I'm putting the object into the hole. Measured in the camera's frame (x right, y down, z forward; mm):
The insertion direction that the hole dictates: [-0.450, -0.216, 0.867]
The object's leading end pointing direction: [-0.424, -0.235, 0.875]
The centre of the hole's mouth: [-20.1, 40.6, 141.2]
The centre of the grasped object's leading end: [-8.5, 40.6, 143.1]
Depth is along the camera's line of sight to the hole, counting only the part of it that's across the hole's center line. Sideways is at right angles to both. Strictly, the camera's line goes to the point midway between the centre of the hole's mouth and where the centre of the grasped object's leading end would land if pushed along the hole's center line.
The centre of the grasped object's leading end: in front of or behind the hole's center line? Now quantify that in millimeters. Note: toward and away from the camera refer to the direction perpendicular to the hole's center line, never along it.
6 mm behind
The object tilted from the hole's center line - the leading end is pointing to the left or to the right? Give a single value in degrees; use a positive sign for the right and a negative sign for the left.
2
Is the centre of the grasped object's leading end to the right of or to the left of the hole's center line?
Right
